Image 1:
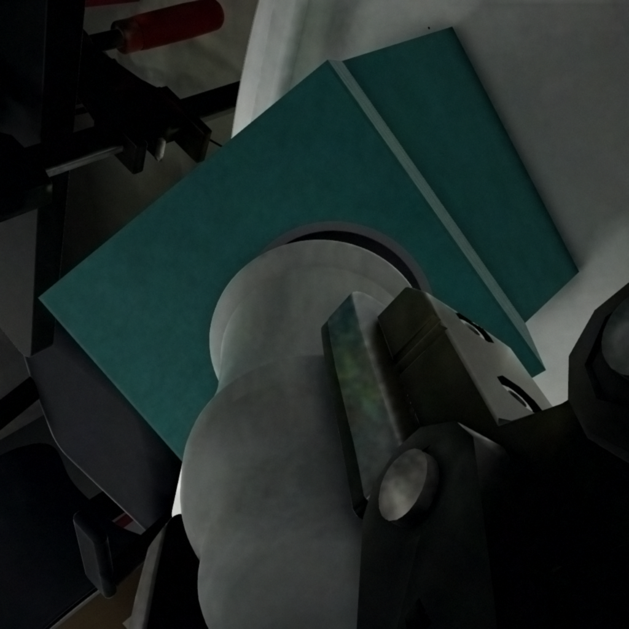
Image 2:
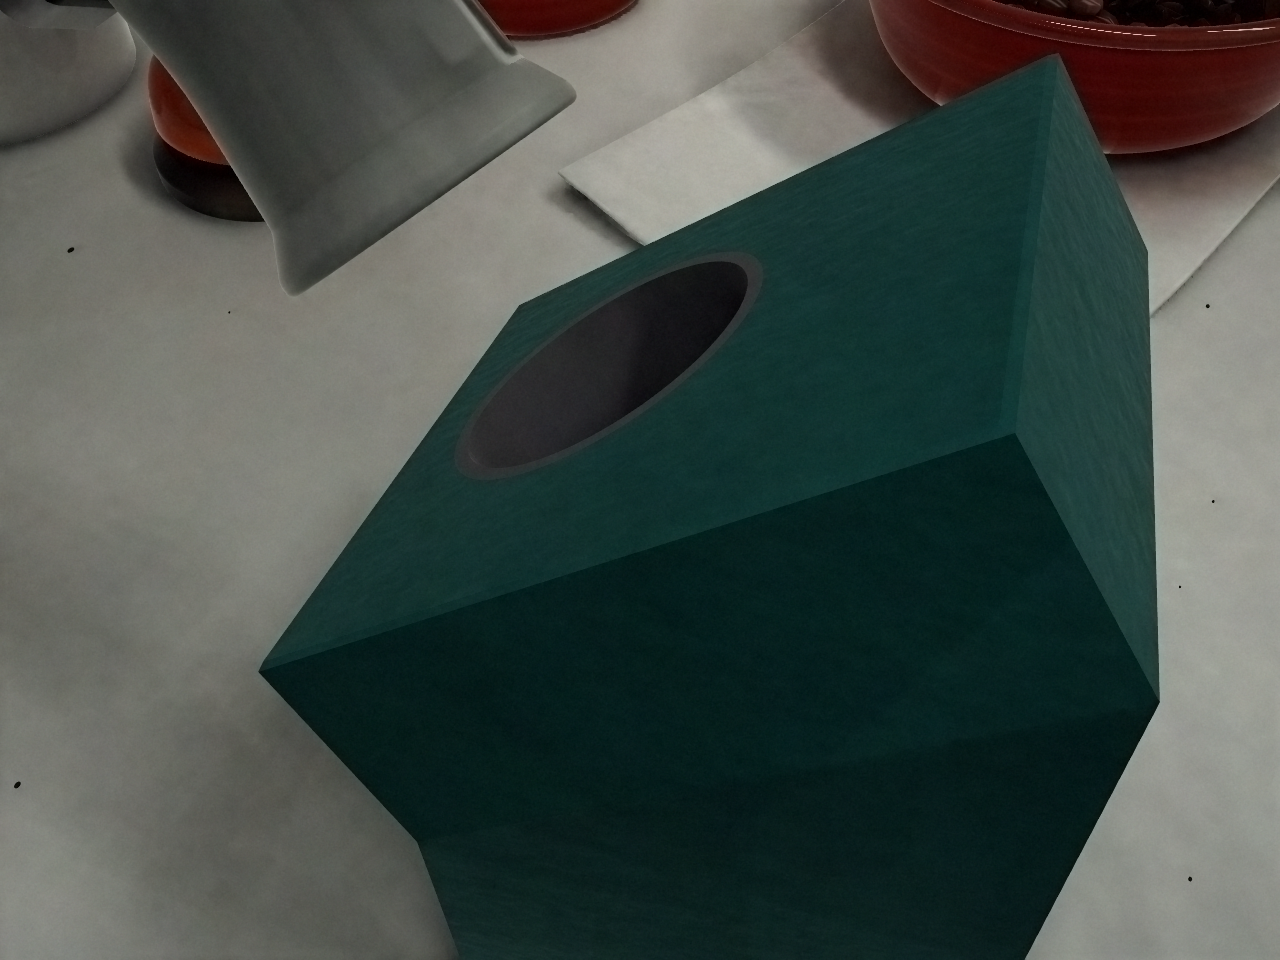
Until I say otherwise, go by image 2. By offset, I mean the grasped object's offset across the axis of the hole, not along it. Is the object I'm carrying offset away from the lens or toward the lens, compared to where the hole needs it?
It's offset toward the lens.
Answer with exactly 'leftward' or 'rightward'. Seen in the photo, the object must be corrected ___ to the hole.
rightward
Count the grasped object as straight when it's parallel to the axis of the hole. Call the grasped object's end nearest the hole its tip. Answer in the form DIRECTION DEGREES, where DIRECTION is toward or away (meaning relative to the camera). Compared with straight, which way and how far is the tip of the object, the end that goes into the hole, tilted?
toward 8.0
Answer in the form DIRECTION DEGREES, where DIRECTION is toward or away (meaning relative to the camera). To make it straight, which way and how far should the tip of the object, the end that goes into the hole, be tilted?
away 8.0
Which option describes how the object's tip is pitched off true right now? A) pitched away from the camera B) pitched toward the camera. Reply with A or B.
B
